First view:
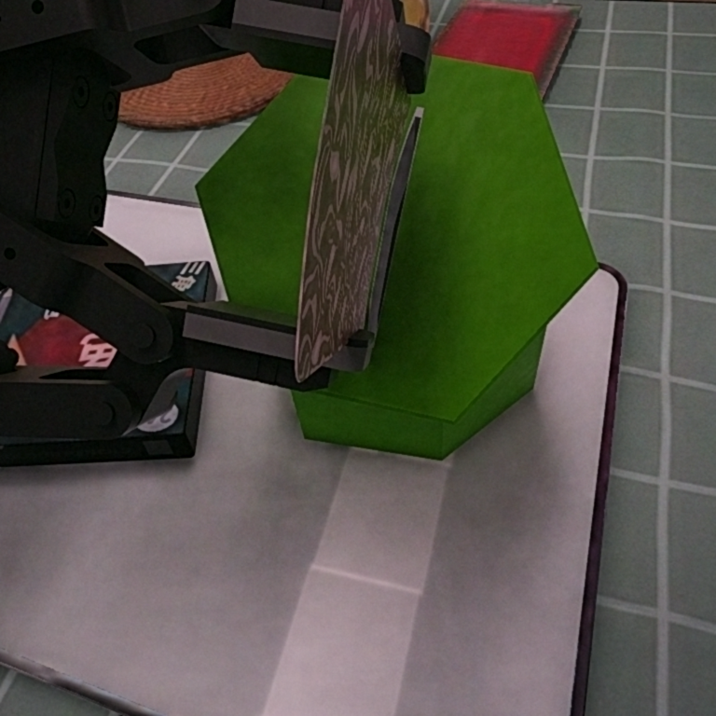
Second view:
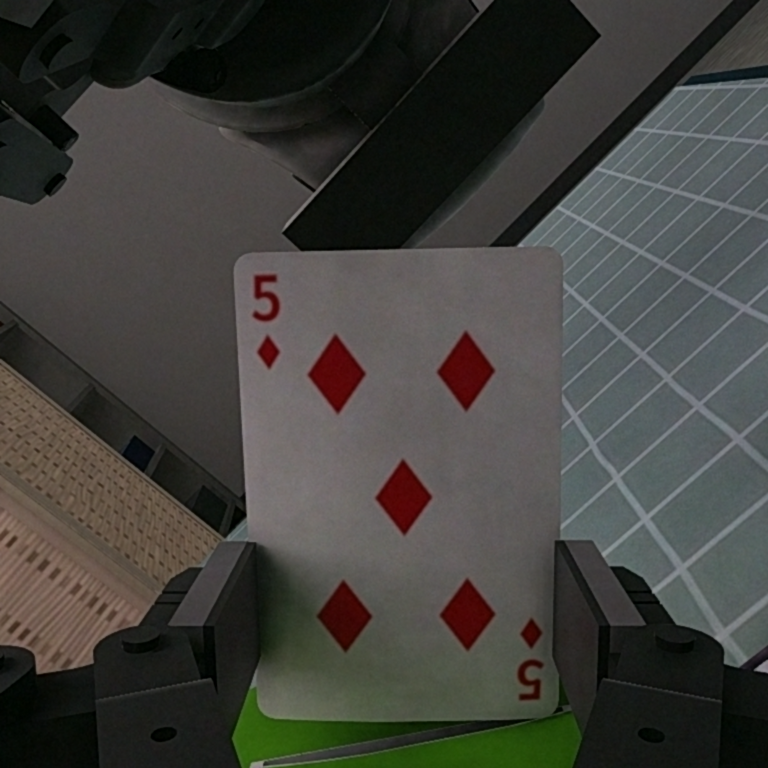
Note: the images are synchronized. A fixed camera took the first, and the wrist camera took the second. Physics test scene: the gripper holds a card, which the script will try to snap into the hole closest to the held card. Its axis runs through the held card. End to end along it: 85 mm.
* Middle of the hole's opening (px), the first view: (391, 225)
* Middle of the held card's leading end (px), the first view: (384, 219)
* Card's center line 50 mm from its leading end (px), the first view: (360, 191)
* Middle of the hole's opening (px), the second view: (411, 739)
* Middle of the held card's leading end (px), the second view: (407, 719)
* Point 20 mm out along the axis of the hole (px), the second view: (390, 641)
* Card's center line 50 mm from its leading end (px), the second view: (402, 455)
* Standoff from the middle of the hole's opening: 5.2 mm
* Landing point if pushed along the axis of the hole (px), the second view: (412, 744)
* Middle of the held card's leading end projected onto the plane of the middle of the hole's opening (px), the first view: (384, 224)

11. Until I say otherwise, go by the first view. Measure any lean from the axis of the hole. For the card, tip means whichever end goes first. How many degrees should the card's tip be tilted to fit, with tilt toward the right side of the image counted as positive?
-4°

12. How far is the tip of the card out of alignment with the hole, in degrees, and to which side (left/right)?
4 degrees, right

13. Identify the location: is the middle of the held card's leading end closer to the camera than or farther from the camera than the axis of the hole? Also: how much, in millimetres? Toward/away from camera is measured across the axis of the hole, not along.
Farther, 0.4 mm

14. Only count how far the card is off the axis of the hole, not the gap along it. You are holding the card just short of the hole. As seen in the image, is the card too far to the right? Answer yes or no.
No

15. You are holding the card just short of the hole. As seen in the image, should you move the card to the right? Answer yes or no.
Yes

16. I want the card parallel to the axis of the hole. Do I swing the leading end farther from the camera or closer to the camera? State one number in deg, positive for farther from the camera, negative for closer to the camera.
-10

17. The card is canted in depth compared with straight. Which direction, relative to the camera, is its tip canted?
Away from the camera

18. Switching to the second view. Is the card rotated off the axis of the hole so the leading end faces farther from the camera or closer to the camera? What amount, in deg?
Farther, 2 deg

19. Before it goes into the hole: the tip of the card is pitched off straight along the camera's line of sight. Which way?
Away from the lens
